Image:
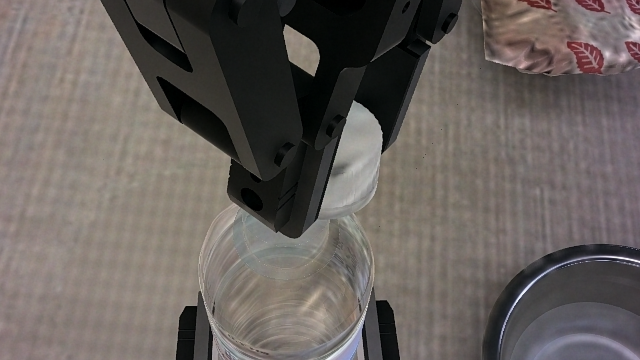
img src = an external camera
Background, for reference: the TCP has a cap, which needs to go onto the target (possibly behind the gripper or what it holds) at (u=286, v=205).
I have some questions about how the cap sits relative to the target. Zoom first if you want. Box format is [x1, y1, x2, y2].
[210, 80, 440, 310]
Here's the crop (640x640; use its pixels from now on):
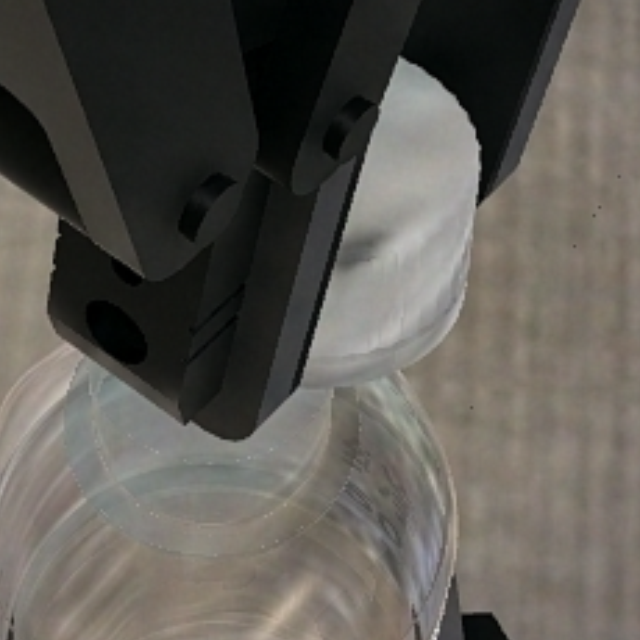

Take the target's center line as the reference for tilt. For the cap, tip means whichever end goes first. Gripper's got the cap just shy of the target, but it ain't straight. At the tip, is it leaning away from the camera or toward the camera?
Toward

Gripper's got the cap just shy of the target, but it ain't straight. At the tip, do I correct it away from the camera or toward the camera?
Away

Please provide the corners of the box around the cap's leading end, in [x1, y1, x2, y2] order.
[138, 154, 465, 389]

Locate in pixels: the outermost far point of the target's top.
x=217, y=240

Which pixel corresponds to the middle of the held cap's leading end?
x=302, y=266

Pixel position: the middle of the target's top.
x=211, y=350

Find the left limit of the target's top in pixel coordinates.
x=85, y=345

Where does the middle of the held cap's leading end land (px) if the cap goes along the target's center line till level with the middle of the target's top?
x=296, y=349

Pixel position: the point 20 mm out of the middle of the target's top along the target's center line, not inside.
x=212, y=252
